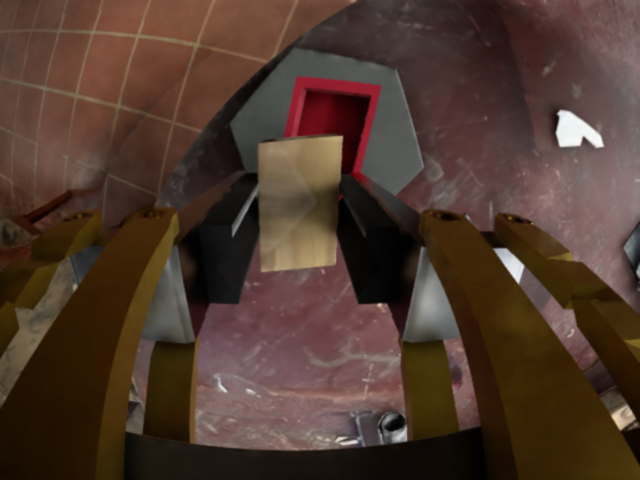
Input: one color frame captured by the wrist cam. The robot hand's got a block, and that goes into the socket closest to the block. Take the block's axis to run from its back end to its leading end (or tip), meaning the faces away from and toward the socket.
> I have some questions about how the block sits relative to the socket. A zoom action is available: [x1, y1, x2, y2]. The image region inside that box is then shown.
[190, 10, 520, 340]
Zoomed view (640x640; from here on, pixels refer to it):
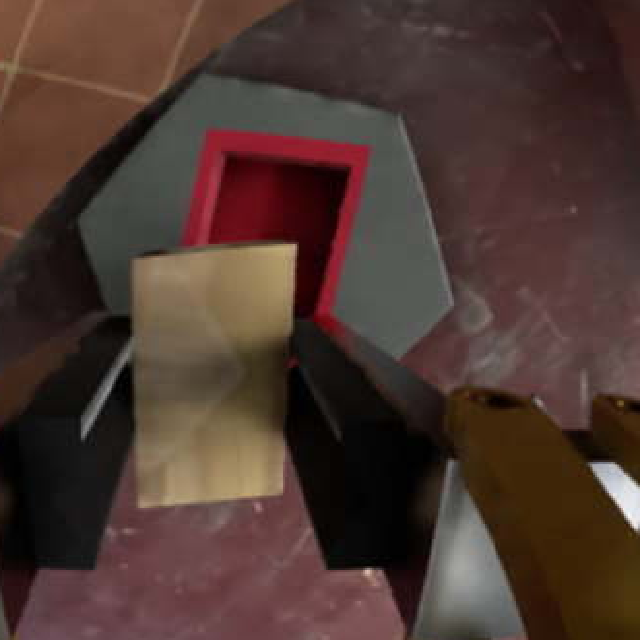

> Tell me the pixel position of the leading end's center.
[210, 351]

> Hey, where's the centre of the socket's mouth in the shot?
[261, 255]

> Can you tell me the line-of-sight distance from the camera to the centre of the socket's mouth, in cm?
16.3 cm

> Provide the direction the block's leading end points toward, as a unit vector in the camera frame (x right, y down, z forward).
[-0.07, -0.36, 0.93]

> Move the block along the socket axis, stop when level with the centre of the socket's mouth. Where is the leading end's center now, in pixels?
[226, 331]

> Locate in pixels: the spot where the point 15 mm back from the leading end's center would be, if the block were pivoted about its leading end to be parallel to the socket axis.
[197, 366]

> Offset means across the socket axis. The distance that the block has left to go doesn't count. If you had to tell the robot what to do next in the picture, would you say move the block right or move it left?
I'd say move it right.

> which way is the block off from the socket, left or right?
left

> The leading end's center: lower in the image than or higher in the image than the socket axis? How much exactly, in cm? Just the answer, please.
2.1 cm lower

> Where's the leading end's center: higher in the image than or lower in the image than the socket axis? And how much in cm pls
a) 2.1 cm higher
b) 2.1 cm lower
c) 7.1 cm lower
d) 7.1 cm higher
b

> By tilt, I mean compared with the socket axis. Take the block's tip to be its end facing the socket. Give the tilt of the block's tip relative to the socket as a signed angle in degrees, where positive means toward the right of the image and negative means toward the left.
-10°

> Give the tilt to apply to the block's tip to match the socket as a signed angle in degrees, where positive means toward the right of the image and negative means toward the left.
+10°

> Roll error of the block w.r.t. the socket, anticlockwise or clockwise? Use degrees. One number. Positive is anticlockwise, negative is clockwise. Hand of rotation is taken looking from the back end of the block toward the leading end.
10

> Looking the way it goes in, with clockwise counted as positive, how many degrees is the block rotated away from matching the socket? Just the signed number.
-10
